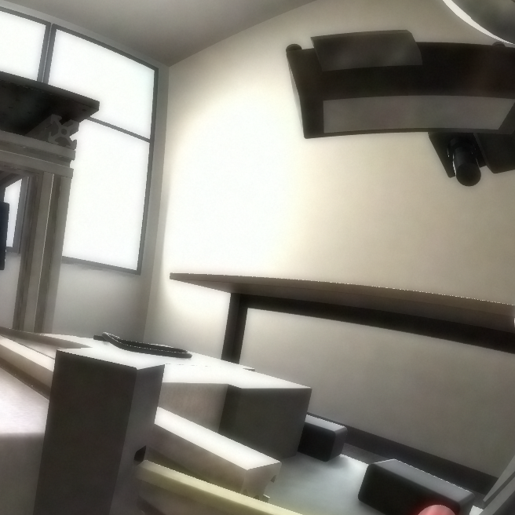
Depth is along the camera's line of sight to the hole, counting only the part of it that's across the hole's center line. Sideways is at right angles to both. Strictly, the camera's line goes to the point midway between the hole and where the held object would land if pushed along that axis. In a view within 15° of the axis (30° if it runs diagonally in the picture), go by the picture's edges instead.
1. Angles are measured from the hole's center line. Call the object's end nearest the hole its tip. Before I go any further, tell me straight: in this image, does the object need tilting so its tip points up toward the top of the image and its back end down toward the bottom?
No
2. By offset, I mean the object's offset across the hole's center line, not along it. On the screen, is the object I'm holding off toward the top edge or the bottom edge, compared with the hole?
bottom
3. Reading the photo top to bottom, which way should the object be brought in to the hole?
Toward the top
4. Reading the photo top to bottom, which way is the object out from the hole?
Toward the bottom
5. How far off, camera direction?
6.2 mm too close to the camera.
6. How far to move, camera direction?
6.2 mm away from the camera.
